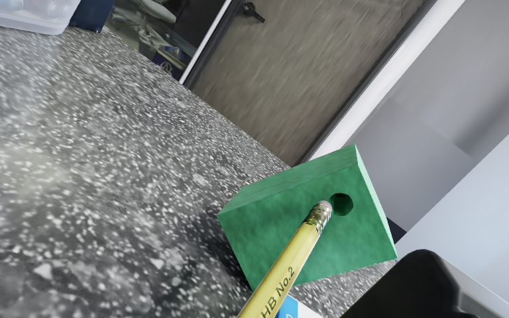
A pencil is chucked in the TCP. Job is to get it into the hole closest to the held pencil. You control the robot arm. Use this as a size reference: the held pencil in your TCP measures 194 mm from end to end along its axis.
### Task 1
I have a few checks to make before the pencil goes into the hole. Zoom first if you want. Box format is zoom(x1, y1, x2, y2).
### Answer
zoom(260, 170, 360, 270)
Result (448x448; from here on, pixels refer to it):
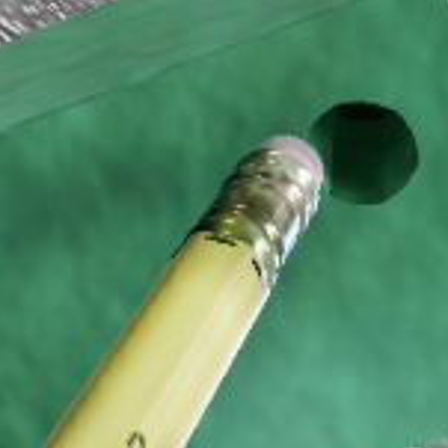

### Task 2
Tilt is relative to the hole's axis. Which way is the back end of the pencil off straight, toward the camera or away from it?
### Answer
Away from the camera, by 6°.

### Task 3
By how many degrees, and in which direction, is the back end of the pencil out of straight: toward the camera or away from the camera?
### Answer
6°, away from the camera

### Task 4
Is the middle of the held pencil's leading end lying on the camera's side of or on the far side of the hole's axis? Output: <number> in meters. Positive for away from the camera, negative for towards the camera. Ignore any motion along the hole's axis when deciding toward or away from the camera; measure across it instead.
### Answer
0.0002
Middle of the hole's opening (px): (360,153)
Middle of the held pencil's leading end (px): (289,165)
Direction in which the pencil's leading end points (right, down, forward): [0.44, -0.30, 0.85]
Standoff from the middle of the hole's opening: 0.0043 m
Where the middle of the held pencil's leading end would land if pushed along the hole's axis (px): (292,147)
